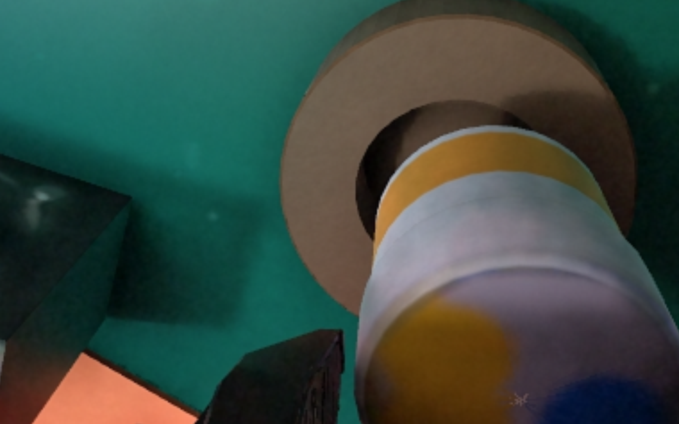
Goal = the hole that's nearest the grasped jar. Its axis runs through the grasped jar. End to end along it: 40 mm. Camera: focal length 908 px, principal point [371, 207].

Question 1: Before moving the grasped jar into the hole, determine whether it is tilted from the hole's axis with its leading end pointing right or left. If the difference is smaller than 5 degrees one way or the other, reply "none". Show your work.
Leading end at [489, 225]
30 mm back along its center line: [504, 348]
If it were straight, that would be at [500, 340]
The difference has a component of 4.4 px right
At about 9.28 px/mm, that's 4.4 / 9.28 = 0.5 mm
Its back end leans asin(0.5 / 30) = 1° that way, so its leading end points left
Answer: none

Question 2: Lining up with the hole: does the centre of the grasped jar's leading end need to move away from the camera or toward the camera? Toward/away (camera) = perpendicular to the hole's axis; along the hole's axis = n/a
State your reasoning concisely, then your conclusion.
Leading end at [489, 225], hole at [455, 194]
Gap along the axis ≈ 21.8 mm
Pushed straight in, it lands at [484, 169]
Its miss has a component of 23.1 px toward the camera
Scale that way ≈ 5.75 px/mm
Offset = 23.1 / 5.75 = 4.0 mm
Answer: away

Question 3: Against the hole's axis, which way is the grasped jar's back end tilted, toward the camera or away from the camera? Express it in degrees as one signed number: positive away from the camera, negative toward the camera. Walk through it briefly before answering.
If it were straight, the grasped jar would be seen about 25° from end-on
It's seen about 27° from end-on
Its back end leans 27 - 25 = 2° away from the camera, so its leading end points toward the camera
Answer: 2

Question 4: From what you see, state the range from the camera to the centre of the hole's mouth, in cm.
14.9 cm
